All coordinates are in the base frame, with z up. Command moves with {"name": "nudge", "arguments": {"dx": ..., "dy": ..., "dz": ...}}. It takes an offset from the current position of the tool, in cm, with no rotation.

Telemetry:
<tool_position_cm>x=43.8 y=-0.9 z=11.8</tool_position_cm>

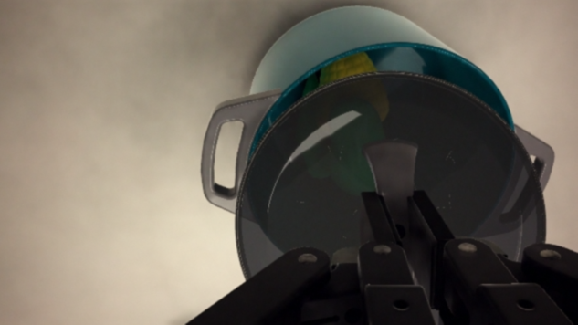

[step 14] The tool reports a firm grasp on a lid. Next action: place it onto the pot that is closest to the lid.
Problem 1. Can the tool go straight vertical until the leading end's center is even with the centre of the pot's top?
{"name": "nudge", "arguments": {"dx": 0.0, "dy": 0.0, "dz": -2.7}}
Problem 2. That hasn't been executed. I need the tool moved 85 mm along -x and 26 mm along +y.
{"name": "nudge", "arguments": {"dx": -8.5, "dy": 2.6, "dz": 0.0}}
